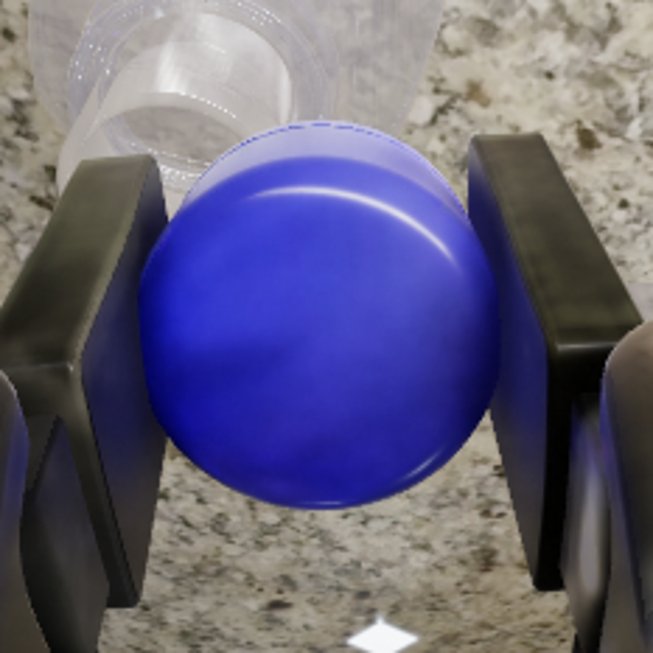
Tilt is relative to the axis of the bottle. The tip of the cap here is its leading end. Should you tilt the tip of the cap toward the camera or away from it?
toward
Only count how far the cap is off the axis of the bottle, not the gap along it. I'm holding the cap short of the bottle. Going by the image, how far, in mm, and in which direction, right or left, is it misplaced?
17.2 mm, right
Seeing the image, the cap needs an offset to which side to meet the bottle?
The left
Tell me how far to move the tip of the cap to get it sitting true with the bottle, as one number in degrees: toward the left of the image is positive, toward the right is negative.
3°
